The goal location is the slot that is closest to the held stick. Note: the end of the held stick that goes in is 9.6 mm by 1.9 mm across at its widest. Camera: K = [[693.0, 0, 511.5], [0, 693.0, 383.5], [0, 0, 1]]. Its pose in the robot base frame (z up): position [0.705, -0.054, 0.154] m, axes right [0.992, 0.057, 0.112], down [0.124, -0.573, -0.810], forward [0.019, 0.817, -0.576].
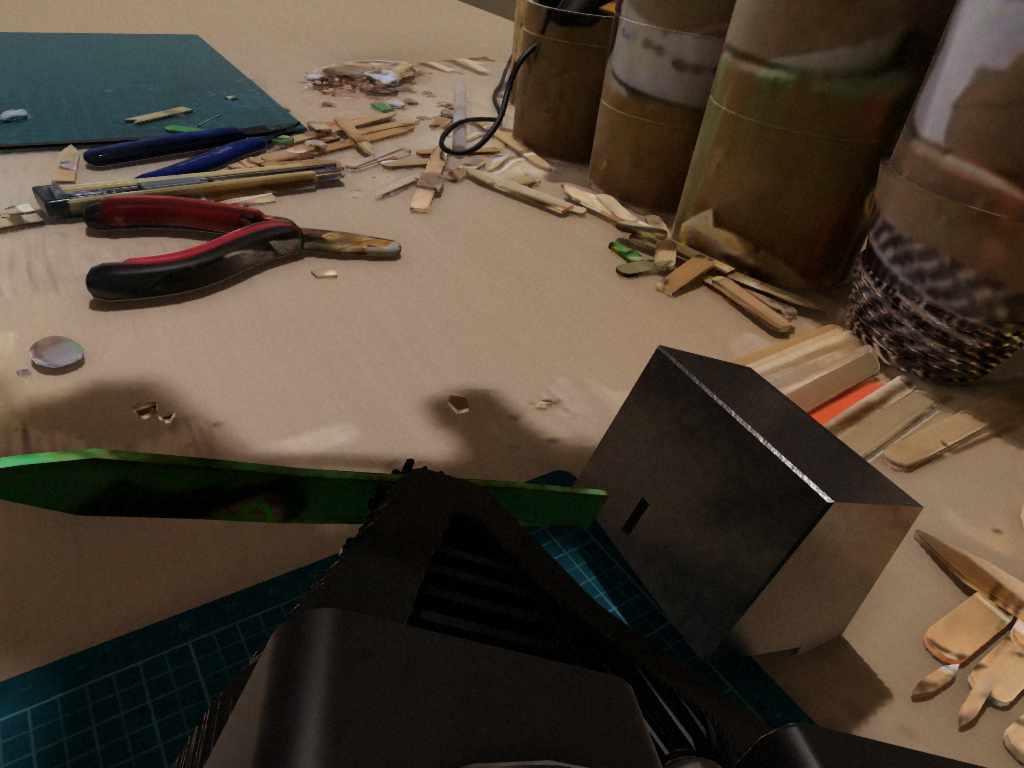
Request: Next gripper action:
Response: Tilt the held stick's back end 4.7 degrees to the far side, pivoting on its leading end. Move the held stick 1.6 mm toward the bottom of the picture and 4.3 mm to the far side. Then slide it straight in.
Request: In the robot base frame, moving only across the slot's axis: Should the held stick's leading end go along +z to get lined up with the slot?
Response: no
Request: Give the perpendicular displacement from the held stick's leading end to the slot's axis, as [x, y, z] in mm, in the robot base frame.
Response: [-2.3, 1.2, -3.8]
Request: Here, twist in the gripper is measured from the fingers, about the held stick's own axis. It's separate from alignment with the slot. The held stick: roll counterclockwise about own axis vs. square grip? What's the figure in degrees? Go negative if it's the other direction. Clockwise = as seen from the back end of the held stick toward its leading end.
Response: 0.2
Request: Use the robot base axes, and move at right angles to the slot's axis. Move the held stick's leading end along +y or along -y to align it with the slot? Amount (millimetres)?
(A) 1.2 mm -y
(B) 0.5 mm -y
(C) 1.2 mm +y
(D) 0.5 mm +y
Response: C
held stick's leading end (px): (597, 509)
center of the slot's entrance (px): (635, 517)
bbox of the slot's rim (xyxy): [621, 496, 649, 537]
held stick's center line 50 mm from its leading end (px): (405, 499)
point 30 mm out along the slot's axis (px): (537, 514)
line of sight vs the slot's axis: 42.7 degrees
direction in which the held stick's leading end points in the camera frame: [0.74, 0.15, 0.65]
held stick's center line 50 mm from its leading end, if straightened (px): (393, 502)
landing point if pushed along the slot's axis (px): (648, 510)
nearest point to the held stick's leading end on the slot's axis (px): (584, 515)
